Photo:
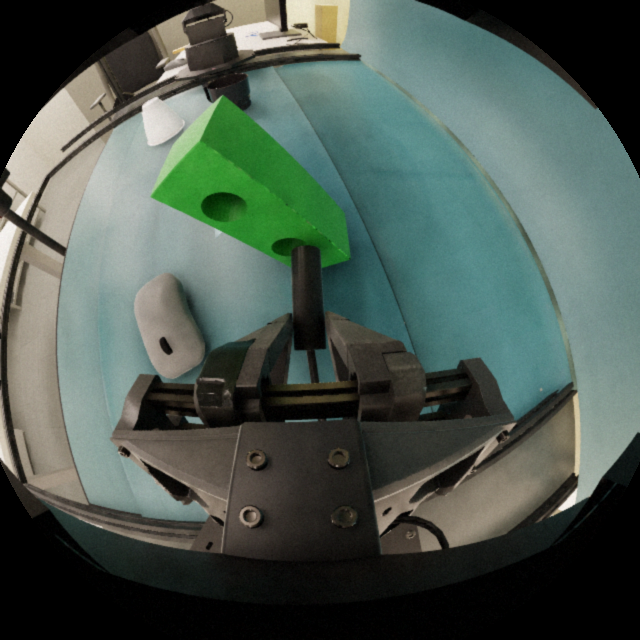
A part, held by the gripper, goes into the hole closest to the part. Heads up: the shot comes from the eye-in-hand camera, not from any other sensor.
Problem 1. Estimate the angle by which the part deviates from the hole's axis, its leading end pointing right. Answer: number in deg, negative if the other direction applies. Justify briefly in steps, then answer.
Leading end at (305, 251)
50 mm back along its center line: (308, 318)
If it were straight, that would be at (308, 316)
The difference has a component of 0.0 px right
At about 1.47 px/mm, that's 0.0 / 1.47 = 0.0 mm
Its rear end leans asin(0.0 / 50) = 0° that way
=> 0
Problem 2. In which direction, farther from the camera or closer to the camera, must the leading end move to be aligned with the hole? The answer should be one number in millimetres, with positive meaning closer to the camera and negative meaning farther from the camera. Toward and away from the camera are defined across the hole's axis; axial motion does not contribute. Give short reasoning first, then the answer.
Leading end at (305, 251), hole at (289, 247)
Gap along the axis ≈ 4.0 mm
Pushed straight in, it lands at (305, 246)
Its miss has a component of 0.6 px closer to the camera
Scale that way ≈ 0.67 px/mm
Offset = 0.6 / 0.67 = 0.9 mm
=> -0.9
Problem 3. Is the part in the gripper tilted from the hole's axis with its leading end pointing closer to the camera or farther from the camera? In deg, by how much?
Closer, 5 degrees
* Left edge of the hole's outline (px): (271, 248)
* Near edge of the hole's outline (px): (288, 237)
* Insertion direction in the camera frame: [-0.06, -0.97, 0.22]
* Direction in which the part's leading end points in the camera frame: [-0.06, -0.99, 0.13]
